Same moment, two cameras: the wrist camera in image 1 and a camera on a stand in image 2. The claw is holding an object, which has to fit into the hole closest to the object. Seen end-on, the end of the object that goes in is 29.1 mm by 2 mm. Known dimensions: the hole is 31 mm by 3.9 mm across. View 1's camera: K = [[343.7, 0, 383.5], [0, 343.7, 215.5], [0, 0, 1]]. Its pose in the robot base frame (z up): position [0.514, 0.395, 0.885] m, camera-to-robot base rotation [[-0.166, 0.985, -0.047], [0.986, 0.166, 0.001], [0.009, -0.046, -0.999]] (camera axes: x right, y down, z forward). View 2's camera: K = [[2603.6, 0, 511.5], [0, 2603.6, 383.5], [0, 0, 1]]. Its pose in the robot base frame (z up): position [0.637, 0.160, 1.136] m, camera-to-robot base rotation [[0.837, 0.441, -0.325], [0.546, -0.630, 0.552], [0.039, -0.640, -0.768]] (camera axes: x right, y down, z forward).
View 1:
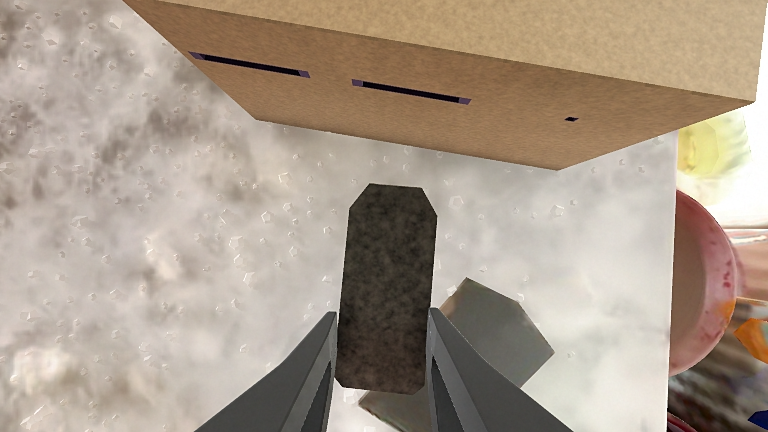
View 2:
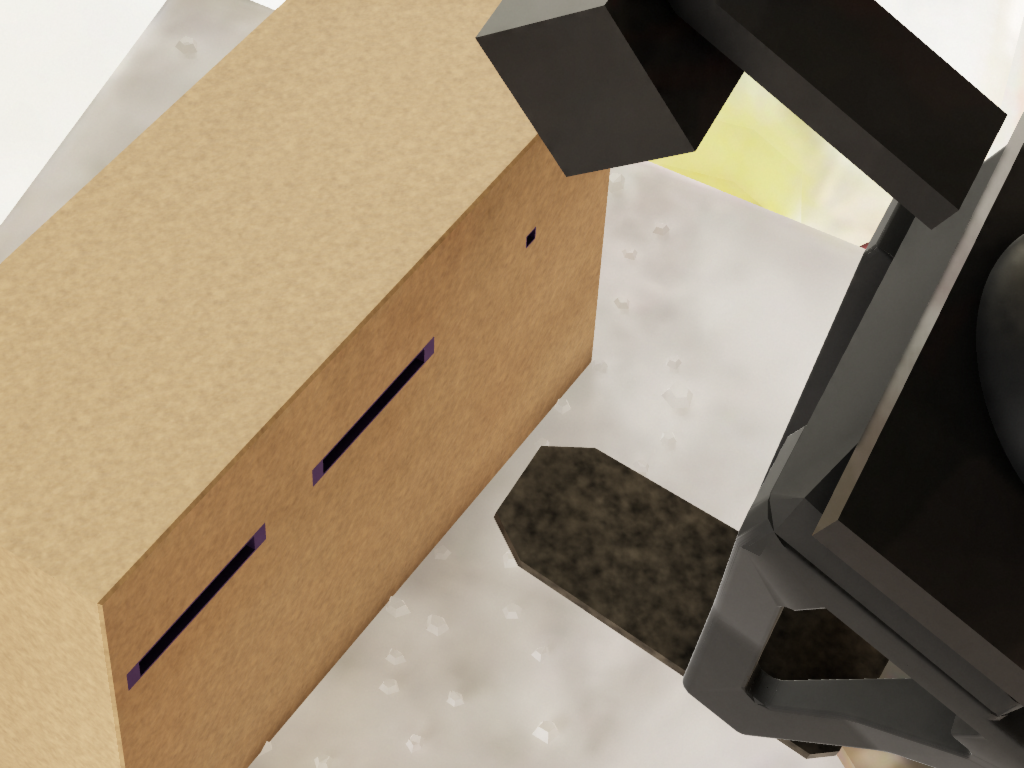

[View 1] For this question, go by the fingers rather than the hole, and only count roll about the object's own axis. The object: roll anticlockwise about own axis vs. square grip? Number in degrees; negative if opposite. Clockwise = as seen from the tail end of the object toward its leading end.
3
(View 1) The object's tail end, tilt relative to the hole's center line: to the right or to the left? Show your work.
Leading end at (395, 185)
50 mm back along its center line: (382, 336)
If it were straight, that would be at (367, 351)
The difference has a component of 12.5 px to the right
At about 3.19 px/mm, that's 12.5 / 3.19 = 3.9 mm
Its tail end leans asin(3.9 / 50) = 4° that way, so its leading end points to the left
Answer: right
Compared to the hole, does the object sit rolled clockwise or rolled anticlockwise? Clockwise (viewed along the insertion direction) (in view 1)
anticlockwise
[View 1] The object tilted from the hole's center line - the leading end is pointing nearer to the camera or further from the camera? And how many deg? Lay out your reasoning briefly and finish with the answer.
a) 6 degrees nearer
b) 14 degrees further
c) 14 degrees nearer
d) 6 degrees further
If it were straight, the object would be seen about 82° from end-on
It's seen about 96° from end-on
Its tail end leans 96 - 82 = 14° further from the camera, so its leading end points nearer to the camera
Answer: c
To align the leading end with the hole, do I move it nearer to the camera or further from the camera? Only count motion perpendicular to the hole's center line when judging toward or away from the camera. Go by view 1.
further
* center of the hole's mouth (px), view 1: (410, 92)
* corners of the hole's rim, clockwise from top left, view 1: (361, 81), (461, 97), (458, 102), (362, 86)
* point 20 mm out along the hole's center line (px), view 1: (400, 154)
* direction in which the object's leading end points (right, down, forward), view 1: [0.08, -0.98, -0.19]
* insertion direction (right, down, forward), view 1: [0.17, -0.99, 0.05]
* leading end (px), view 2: (517, 481)
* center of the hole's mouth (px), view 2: (374, 410)
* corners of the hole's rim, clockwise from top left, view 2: (424, 348), (424, 362), (323, 473), (323, 459)
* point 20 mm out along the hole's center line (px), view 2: (469, 461)
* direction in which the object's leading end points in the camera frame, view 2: [-0.85, -0.53, 0.09]
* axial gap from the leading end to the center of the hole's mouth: 29.9 mm
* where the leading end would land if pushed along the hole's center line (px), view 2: (374, 404)
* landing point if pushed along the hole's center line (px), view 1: (411, 90)
